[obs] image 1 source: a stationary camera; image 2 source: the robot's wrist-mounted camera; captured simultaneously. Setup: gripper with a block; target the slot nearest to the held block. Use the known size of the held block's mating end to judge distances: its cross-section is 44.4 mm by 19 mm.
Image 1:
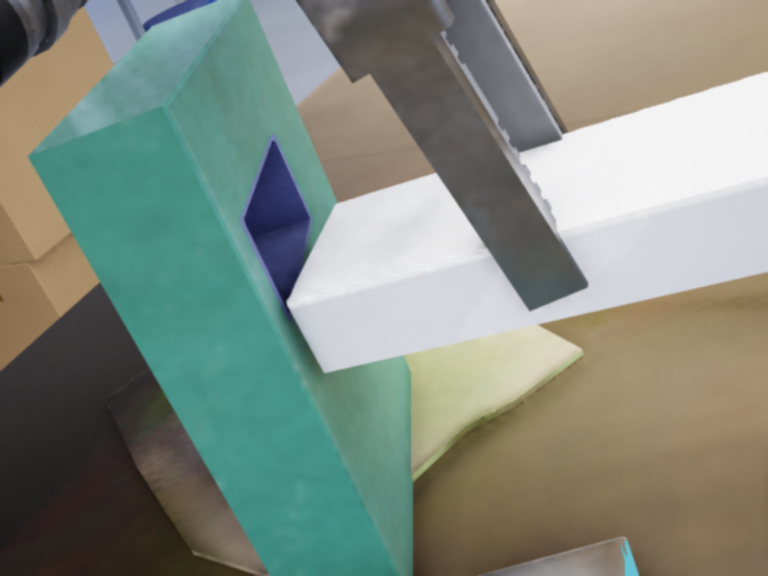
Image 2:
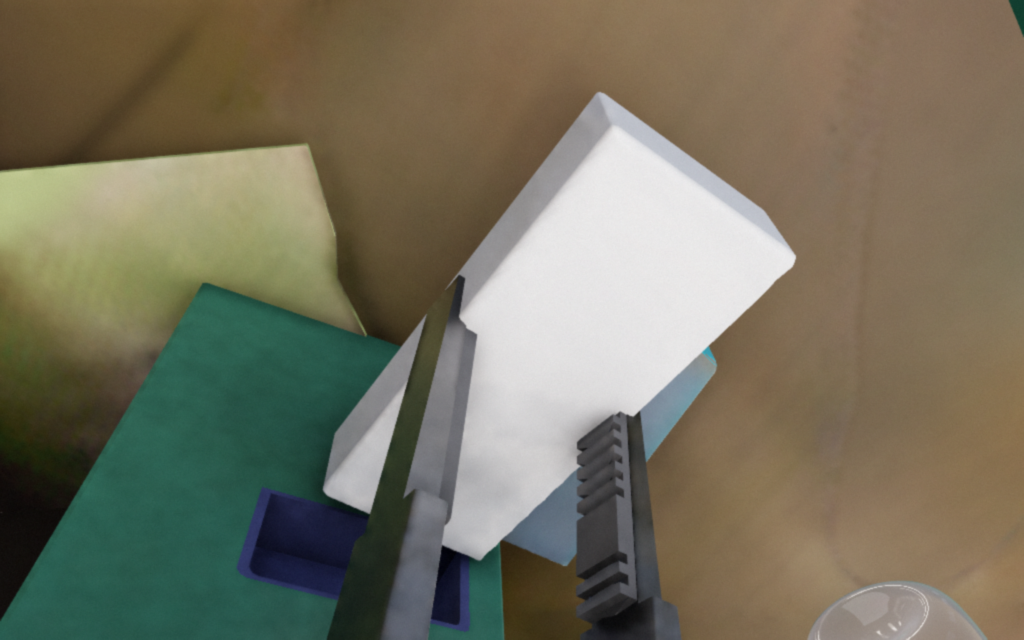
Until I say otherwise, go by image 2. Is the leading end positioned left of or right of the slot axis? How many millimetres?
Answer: right, 2.4 mm
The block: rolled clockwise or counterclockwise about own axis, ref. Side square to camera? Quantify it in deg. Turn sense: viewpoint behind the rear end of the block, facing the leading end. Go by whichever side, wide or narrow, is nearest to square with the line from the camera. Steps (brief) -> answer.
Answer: Across its leading end, its midline runs from (325, 466) to (479, 532)
Square to the camera, that would run from (340, 441) to (471, 561)
So it's rolled about 27° counterclockwise
Answer: counterclockwise, 27 degrees
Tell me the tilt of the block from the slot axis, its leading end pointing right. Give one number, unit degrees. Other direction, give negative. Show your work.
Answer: Leading end at (405, 501)
50 mm back along its center line: (523, 368)
If it were straight, that would be at (488, 347)
The difference has a component of 41.3 px right
At about 4.59 px/mm, that's 41.3 / 4.59 = 9.0 mm
Its rear end leans asin(9.0 / 50) = 10° that way, so its leading end points left
Answer: -10
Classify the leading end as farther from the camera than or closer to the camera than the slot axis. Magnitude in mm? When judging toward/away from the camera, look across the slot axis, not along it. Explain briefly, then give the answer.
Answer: Image 2: leading end at (405, 501), slot at (363, 558)
Image 1: leading end at (327, 282), slot at (280, 219)
Let g be the gap along the axis, d the offset away from image 2's camera, and s the offset to the right in image 2
s ≈ 2.4 mm
In image 2 it looks 16.3 mm out along the axis: 0.67 g + 0.74 d - 0.01 s = 16.3
In image 1 it looks 5.2 mm out along the axis: 0.96 g + 0.02 d - 0.26 s = 5.2
Solving: g = 5.7 mm, d = 16.9 mm
Answer: farther, 16.9 mm
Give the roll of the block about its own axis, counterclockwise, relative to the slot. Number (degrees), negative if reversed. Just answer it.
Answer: 1
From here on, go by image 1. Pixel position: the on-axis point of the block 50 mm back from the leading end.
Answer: (538, 224)
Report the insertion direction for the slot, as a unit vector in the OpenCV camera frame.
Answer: [-0.94, 0.30, 0.19]
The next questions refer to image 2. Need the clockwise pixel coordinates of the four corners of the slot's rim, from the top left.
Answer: (270, 493), (460, 546), (459, 626), (246, 573)
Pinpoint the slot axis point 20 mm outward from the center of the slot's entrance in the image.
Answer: (394, 500)
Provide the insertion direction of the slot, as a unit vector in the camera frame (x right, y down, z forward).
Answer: [-0.43, 0.78, 0.46]
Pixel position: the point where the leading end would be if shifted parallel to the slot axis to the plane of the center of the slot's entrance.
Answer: (397, 516)
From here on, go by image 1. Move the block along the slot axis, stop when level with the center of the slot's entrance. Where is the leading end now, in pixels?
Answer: (304, 290)
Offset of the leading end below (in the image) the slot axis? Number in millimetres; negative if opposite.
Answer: 17.0
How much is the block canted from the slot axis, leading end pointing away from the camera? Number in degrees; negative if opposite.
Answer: 10
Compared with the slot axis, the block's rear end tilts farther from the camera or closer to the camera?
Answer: closer
